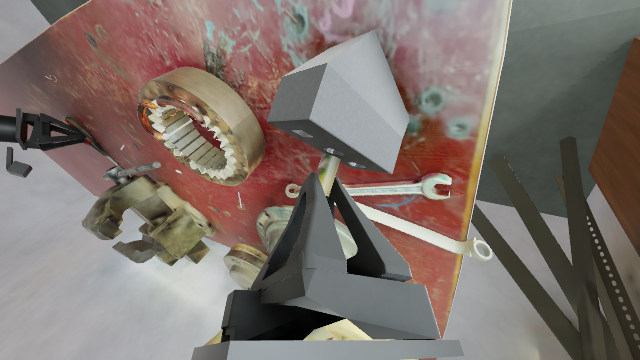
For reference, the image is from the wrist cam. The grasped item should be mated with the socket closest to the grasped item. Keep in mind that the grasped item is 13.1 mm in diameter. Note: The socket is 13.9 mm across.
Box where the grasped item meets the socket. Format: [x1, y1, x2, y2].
[280, 130, 380, 230]
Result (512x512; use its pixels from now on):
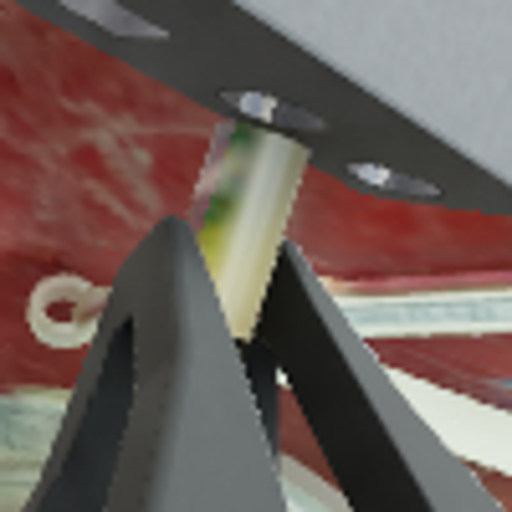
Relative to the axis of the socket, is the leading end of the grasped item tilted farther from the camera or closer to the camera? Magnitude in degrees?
closer, 1°
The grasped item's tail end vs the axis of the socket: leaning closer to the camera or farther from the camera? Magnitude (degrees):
farther, 1°
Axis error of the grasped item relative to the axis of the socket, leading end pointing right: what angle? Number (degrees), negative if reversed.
0
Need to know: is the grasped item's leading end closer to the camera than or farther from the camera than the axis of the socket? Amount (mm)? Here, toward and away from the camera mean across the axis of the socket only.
Can't tell exactly from this view: probably between 1.0 mm closer and 12.0 mm farther. I'd look again from closer, or from another side.
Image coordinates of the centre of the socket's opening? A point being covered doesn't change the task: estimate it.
x=272, y=110
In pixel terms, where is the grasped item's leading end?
x=263, y=137
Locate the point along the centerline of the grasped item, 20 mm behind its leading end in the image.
x=219, y=276
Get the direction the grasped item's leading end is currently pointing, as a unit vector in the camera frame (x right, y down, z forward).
[0.30, -0.95, 0.06]
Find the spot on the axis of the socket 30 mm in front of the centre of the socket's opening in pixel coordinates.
x=203, y=330
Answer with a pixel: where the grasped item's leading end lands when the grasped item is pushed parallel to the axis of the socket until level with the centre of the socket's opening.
x=267, y=122
